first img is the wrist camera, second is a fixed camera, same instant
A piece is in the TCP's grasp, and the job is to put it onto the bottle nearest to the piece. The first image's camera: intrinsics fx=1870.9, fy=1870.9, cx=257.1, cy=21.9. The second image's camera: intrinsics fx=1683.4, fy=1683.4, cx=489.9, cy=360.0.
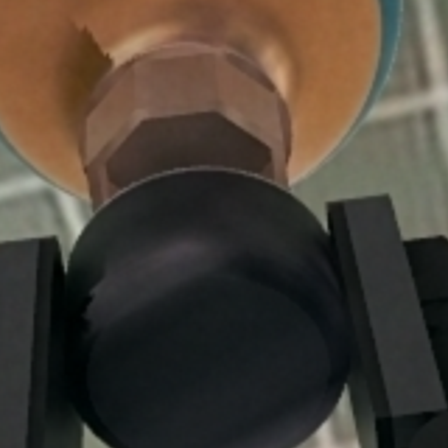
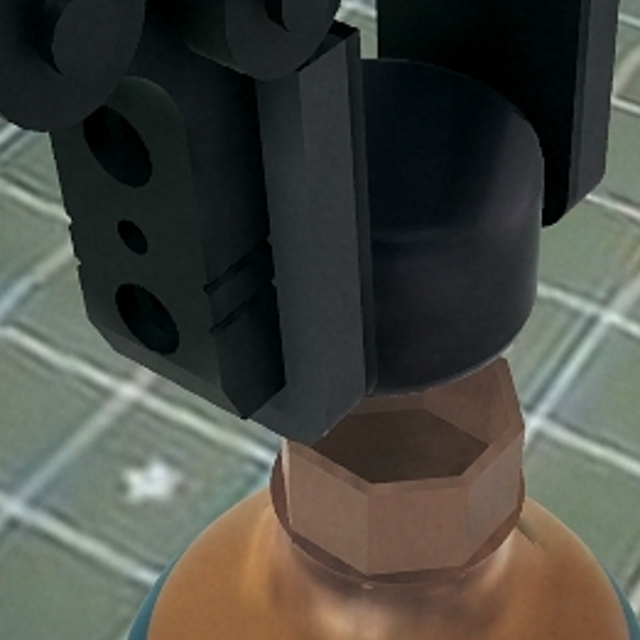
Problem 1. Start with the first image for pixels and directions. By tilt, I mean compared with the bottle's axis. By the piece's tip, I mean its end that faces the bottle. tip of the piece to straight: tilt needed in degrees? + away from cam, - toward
+4.1°

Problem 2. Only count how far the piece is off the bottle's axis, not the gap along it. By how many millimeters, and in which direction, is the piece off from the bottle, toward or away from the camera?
3.0 mm away from the camera

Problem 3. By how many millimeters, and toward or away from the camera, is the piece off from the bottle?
3.0 mm away from the camera.

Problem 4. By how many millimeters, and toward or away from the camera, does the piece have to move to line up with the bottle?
3.0 mm toward the camera.
